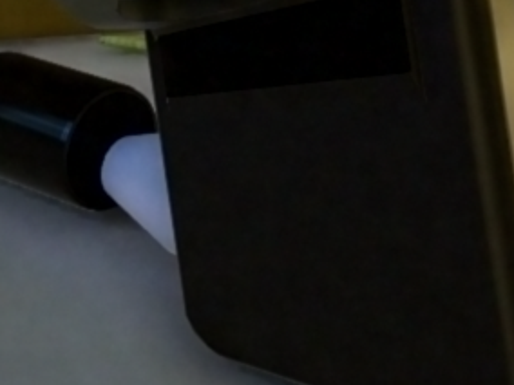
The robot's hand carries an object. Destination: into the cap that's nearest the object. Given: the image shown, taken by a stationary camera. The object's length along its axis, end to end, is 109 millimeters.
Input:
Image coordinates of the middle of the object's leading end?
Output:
[125, 167]

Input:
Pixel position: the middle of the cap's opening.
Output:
[112, 150]

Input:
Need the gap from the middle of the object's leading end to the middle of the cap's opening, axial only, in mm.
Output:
2

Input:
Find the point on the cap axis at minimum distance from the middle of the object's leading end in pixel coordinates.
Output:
[122, 153]

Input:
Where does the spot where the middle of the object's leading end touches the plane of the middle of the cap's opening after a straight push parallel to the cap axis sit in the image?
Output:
[115, 163]

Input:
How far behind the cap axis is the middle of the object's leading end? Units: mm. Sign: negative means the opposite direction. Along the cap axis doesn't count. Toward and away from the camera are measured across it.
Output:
1

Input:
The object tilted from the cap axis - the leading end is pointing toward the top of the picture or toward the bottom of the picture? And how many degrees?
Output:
1 degree down
